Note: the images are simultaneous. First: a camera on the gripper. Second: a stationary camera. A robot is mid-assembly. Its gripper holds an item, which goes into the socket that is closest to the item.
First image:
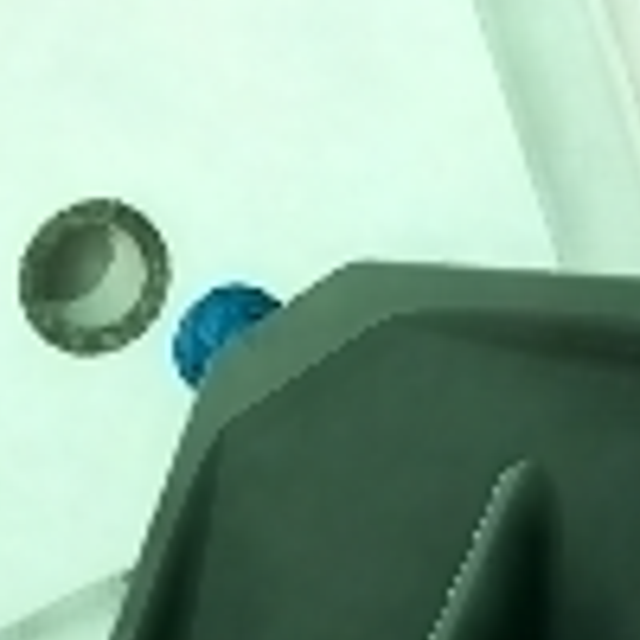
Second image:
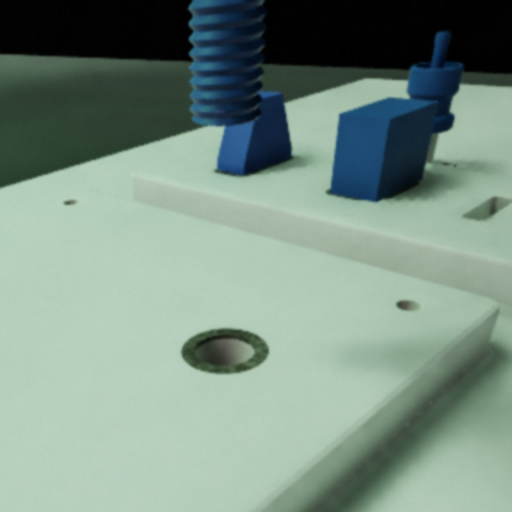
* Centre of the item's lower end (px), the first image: (228, 340)
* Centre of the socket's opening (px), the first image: (95, 277)
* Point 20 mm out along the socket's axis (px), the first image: (171, 339)
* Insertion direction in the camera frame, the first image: [-0.33, -0.03, 0.94]
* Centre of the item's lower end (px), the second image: (225, 117)
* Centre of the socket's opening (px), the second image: (224, 349)
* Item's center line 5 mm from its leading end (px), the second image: (225, 65)
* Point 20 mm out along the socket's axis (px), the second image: (225, 207)
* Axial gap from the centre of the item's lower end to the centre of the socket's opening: 29 mm
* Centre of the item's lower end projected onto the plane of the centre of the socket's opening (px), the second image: (224, 341)
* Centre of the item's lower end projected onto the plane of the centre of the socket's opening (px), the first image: (108, 250)
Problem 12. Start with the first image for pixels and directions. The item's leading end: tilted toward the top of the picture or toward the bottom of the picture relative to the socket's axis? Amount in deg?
Up, 1 degree
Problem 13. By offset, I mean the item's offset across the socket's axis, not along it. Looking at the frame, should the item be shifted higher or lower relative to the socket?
Lower
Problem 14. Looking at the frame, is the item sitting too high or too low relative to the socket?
Too high
